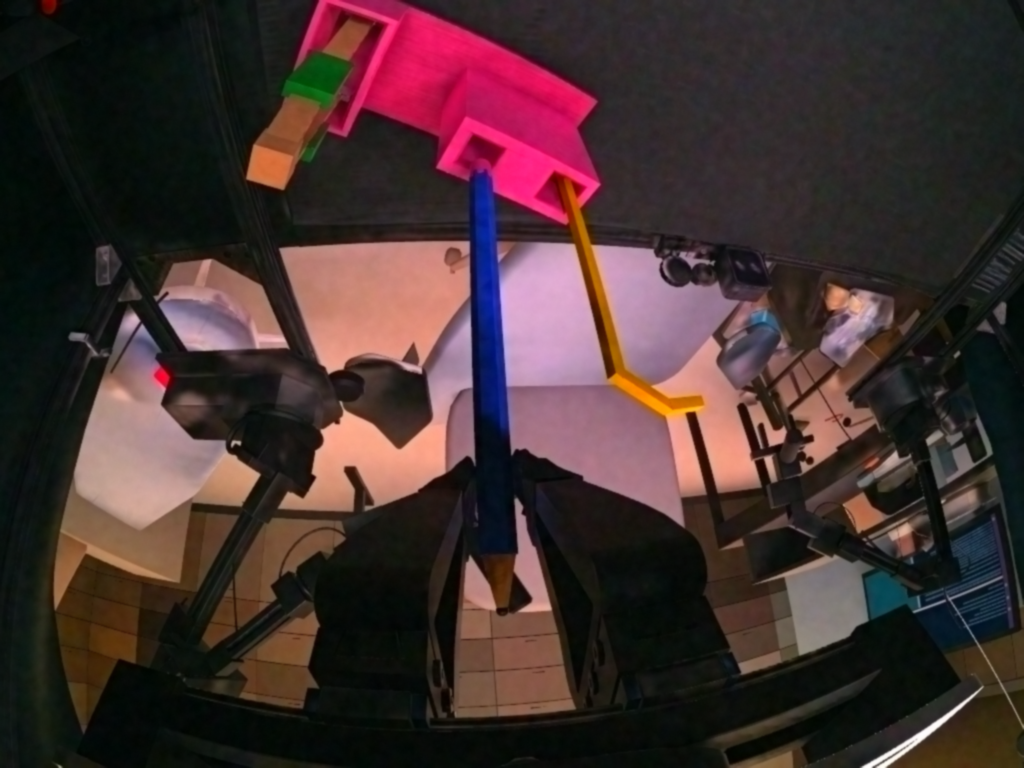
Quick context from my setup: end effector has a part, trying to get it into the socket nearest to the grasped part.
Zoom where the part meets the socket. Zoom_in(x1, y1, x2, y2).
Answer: zoom_in(430, 120, 540, 230)
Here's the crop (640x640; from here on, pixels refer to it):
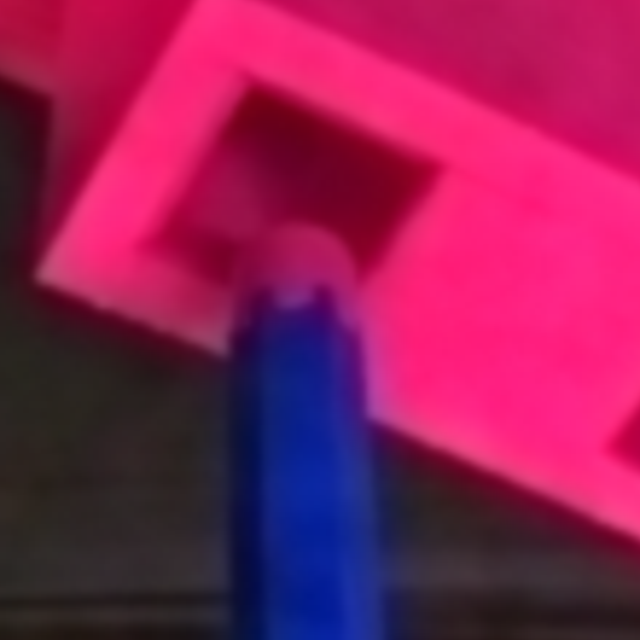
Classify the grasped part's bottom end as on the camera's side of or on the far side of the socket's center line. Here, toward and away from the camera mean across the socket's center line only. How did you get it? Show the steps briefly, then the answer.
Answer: Leading end at (293, 266), socket at (288, 206)
Gap along the axis ≈ 7.8 mm
Pushed straight in, it lands at (291, 223)
Its miss has a component of 17.9 px away from the camera
Scale that way ≈ 9.51 px/mm
Offset = 17.9 / 9.51 = 1.9 mm
Answer: far side
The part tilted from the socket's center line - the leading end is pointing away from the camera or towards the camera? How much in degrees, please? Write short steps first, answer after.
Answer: If it were straight, the part would be seen about 30° from end-on
It's seen about 34° from end-on
Its tail end leans 34 - 30 = 4° away from the camera, so its leading end points towards the camera
Answer: towards, 4°
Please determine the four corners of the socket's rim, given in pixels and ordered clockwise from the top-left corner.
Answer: (241, 75), (441, 166), (331, 330), (137, 248)
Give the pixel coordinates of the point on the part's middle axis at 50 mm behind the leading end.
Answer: (306, 639)
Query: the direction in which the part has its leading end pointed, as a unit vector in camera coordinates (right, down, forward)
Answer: [-0.07, -0.88, 0.48]
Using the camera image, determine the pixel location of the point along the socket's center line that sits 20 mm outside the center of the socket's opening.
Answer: (292, 317)
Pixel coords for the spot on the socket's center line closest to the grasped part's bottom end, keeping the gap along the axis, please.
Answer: (289, 248)
